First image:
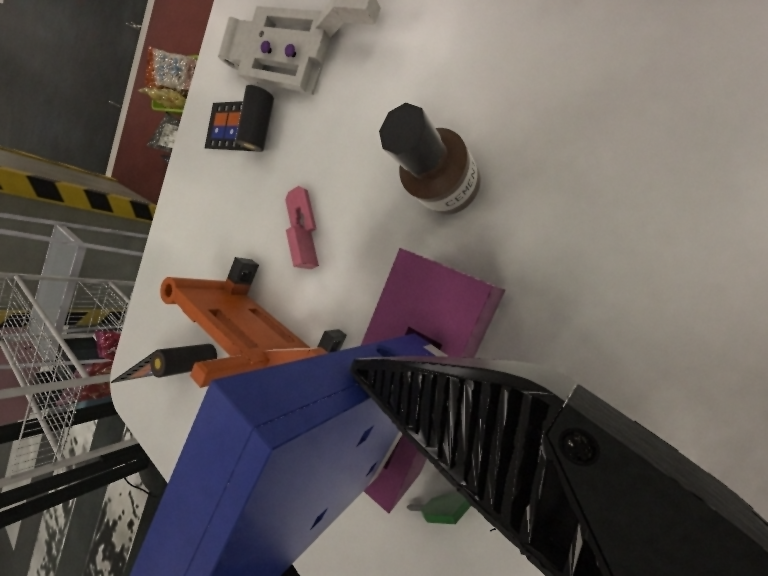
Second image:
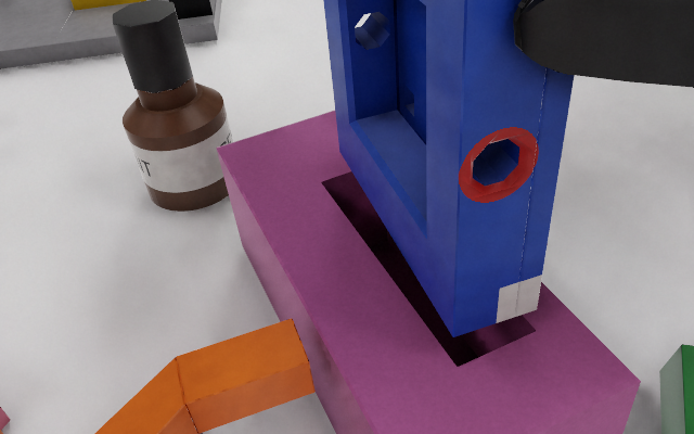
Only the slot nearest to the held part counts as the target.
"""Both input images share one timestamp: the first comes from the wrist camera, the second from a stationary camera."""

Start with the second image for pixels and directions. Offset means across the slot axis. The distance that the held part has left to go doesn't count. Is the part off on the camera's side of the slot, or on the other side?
the other side

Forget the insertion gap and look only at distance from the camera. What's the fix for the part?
Move it toward the camera.

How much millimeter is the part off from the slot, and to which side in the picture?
2.8 mm to the right

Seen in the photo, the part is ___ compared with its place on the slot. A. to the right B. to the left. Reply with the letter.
A

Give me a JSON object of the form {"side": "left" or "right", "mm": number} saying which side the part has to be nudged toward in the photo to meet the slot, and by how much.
{"side": "left", "mm": 2.8}

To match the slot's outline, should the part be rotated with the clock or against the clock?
against
